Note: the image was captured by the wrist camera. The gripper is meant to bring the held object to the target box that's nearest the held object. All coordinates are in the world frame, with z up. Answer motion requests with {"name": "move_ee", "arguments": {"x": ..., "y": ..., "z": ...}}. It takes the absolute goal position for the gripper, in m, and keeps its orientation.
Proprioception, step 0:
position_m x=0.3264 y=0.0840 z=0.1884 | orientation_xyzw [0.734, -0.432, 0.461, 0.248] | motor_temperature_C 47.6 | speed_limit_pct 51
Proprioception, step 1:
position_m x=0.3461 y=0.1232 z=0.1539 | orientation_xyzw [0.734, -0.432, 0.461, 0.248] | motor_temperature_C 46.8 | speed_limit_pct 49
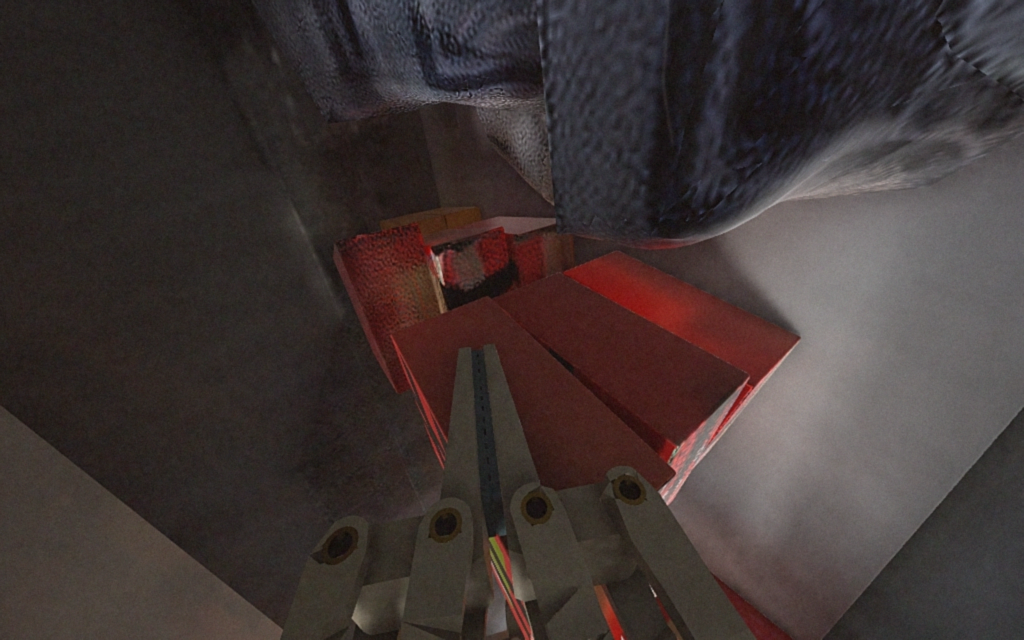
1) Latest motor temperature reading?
46.8 C
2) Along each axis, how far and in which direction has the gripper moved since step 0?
x=0.0197 y=0.0392 z=-0.0345
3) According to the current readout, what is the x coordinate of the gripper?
0.3461
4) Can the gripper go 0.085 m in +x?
{"name": "move_ee", "arguments": {"x": 0.4311, "y": 0.1232, "z": 0.1539}}
